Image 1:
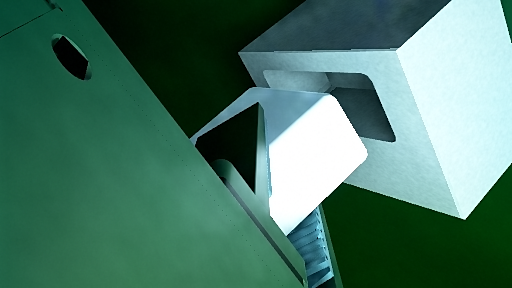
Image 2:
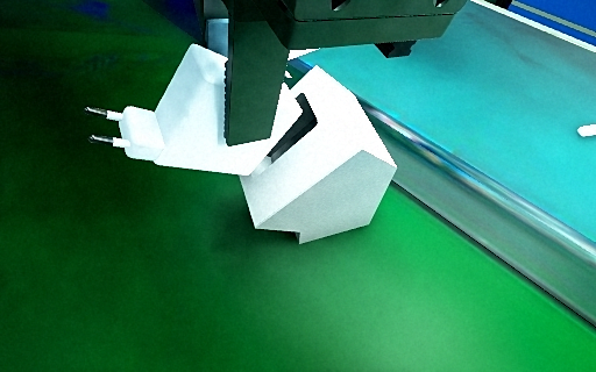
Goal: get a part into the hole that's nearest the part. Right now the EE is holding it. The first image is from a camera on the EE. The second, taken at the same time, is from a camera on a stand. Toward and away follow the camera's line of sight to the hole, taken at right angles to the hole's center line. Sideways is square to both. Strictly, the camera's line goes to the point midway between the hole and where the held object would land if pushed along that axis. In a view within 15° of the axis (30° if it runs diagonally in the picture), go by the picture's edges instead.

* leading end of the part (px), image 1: (305, 115)
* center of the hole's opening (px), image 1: (322, 102)
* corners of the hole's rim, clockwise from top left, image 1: (260, 69), (368, 73), (398, 143), (289, 123)
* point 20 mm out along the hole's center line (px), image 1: (285, 135)
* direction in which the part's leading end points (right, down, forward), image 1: [0.73, -0.64, 0.25]
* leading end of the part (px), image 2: (267, 132)
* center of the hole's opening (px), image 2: (277, 136)
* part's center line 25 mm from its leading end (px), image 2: (235, 123)
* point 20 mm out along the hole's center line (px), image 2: (254, 127)
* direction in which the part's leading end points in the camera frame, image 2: [0.67, 0.07, 0.74]
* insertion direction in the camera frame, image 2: [0.62, 0.16, 0.76]
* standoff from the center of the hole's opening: 8.6 mm
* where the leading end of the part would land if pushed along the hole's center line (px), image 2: (276, 135)
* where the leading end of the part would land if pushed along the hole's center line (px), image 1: (321, 101)

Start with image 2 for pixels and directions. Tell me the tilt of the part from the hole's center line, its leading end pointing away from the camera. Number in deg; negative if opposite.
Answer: -0.5

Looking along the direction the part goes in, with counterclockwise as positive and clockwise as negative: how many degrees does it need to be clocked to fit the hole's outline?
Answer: -4.5°

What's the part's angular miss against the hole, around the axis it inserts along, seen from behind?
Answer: 4.5 degrees counterclockwise

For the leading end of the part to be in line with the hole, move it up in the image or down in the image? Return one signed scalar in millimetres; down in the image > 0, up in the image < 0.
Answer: 0.4

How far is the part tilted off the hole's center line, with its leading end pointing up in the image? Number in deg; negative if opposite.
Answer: 6.1

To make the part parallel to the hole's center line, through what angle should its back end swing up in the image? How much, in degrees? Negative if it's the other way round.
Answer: 6.1

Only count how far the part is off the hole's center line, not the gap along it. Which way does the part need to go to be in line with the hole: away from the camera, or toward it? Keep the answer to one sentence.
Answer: It needs to go toward the camera.

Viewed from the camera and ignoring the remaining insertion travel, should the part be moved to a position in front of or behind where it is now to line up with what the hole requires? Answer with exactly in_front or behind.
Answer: in_front
